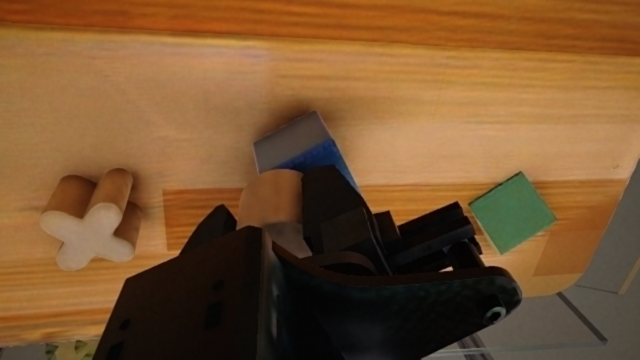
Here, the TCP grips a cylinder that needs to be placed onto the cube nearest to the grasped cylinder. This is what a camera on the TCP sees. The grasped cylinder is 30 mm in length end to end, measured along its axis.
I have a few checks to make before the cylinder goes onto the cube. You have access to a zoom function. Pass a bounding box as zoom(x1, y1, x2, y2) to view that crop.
zoom(100, 30, 430, 360)
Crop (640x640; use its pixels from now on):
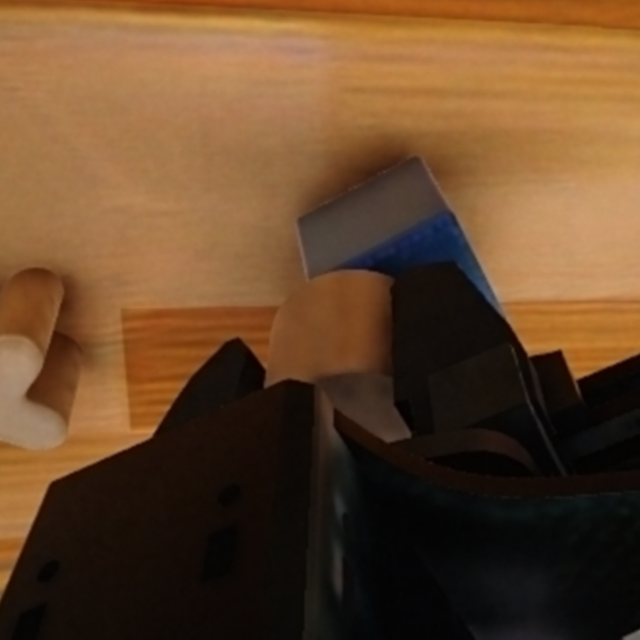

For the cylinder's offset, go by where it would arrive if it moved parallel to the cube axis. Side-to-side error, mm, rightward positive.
-12.0 mm

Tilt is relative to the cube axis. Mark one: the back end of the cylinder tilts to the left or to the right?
left

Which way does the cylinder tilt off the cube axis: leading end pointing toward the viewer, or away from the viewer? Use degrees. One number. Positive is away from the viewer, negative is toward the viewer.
+2

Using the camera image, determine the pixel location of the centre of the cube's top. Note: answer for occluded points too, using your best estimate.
x=416, y=315

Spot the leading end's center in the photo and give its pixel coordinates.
x=353, y=339

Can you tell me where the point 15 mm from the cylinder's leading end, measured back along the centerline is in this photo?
x=354, y=389

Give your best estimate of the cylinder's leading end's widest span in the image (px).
164

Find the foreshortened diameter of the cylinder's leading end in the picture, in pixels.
136

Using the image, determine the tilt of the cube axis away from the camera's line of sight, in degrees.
34

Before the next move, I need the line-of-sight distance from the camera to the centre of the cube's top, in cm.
16.1 cm

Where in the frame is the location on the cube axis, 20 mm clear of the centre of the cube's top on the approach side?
x=439, y=379

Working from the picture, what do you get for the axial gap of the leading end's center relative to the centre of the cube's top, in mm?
2.4

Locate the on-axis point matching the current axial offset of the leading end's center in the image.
x=418, y=322

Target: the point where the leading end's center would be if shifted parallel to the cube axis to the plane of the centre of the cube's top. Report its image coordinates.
x=352, y=332
